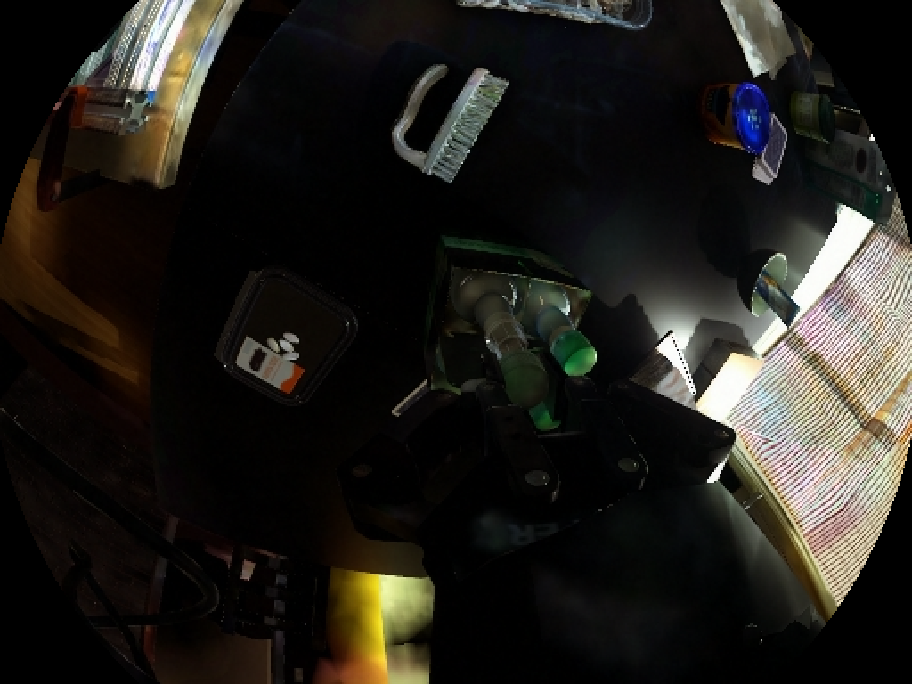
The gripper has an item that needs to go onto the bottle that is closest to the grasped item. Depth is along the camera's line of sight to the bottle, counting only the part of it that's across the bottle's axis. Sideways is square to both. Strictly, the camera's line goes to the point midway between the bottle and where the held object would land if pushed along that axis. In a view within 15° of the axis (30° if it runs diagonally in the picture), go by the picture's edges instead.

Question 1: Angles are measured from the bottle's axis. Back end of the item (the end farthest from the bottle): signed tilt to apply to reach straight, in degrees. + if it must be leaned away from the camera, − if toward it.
17.7°
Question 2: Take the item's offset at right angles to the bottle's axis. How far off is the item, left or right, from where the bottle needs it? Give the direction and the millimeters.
2.1 mm left
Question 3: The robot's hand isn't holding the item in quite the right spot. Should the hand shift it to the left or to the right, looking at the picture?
It should shift it to the right.
